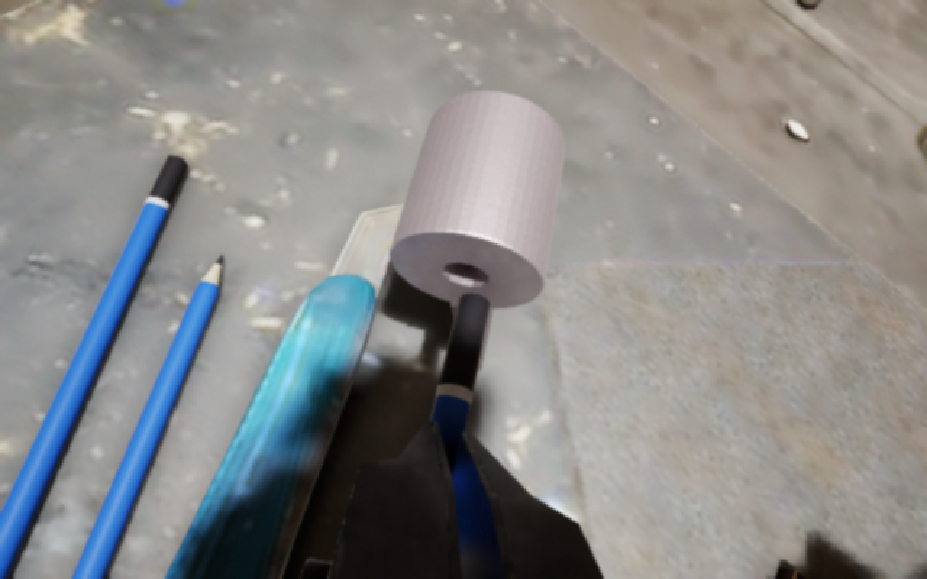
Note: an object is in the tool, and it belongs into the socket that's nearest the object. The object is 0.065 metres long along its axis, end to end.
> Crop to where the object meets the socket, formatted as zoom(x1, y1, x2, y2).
zoom(360, 220, 600, 460)
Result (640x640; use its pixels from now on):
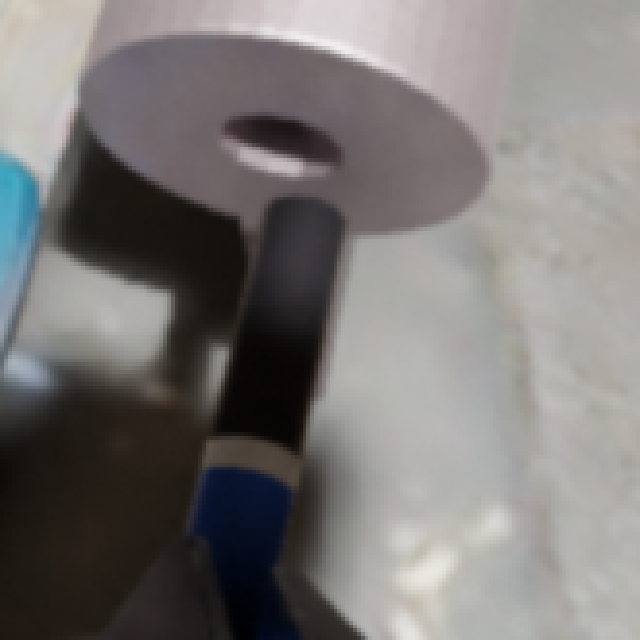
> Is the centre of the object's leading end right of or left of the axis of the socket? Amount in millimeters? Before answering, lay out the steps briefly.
Leading end at (308, 205), socket at (280, 147)
Gap along the axis ≈ 2.6 mm
Pushed straight in, it lands at (314, 179)
Its miss has a component of 39.8 px right
Scale that way ≈ 11.53 px/mm
Offset = 39.8 / 11.53 = 3.5 mm
So: right, 3.5 mm
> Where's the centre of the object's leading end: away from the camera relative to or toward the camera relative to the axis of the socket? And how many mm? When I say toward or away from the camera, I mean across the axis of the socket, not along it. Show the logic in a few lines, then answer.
Leading end at (308, 205), socket at (280, 147)
Gap along the axis ≈ 2.6 mm
Pushed straight in, it lands at (314, 179)
Its miss has a component of 24.2 px away from the camera
Scale that way ≈ 4.95 px/mm
Offset = 24.2 / 4.95 = 4.9 mm
So: away, 4.9 mm
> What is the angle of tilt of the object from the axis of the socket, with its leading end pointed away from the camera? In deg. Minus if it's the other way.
8
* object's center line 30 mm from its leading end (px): (235, 535)
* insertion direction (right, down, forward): [0.21, -0.89, 0.41]
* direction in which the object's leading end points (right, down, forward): [0.20, -0.82, 0.53]
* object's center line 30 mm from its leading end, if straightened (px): (233, 547)
